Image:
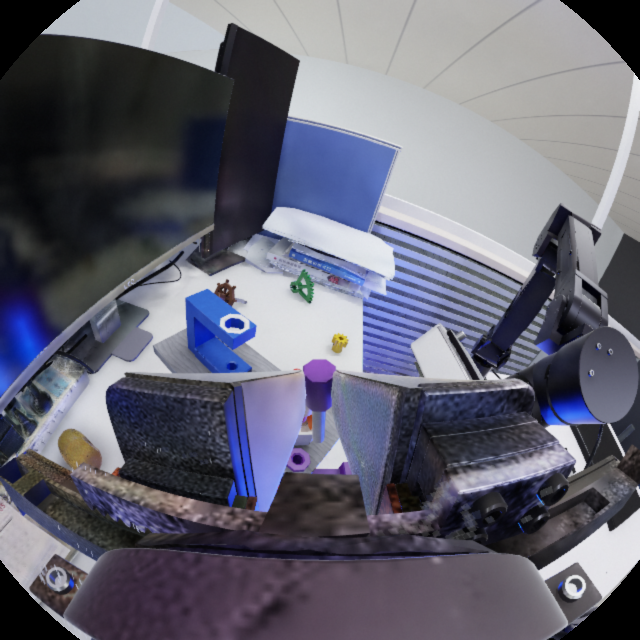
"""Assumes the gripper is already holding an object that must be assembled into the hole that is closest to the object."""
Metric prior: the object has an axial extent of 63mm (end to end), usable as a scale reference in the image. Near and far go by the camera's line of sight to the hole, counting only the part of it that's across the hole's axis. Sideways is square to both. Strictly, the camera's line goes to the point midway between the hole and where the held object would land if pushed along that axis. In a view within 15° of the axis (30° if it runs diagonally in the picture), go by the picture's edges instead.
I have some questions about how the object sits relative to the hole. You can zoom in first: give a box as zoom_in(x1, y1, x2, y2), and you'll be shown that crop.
zoom_in(250, 400, 370, 520)
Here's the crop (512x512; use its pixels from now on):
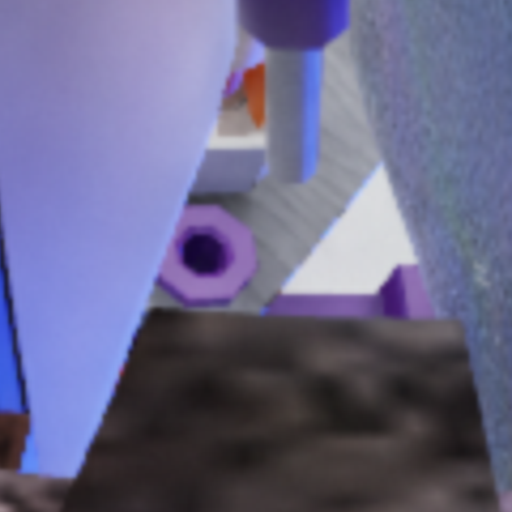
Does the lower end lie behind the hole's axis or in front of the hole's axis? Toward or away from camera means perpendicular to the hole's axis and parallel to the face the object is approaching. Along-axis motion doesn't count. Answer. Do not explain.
In front
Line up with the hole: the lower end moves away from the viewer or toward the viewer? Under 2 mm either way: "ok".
Away
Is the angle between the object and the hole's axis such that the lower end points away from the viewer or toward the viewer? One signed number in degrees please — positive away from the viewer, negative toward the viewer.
6.2
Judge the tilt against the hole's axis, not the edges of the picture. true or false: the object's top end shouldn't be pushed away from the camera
false
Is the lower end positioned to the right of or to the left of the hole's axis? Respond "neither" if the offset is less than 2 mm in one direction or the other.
Right
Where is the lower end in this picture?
[291, 173]
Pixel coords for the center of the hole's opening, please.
[204, 251]
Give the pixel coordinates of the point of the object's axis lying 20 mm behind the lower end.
[292, 100]
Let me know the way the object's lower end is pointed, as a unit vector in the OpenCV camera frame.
[-0.01, 0.80, 0.61]
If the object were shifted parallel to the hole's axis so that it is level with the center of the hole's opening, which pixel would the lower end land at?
[224, 289]
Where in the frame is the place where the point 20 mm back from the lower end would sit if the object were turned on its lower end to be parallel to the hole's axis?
[332, 102]
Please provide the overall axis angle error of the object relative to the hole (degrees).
14.1
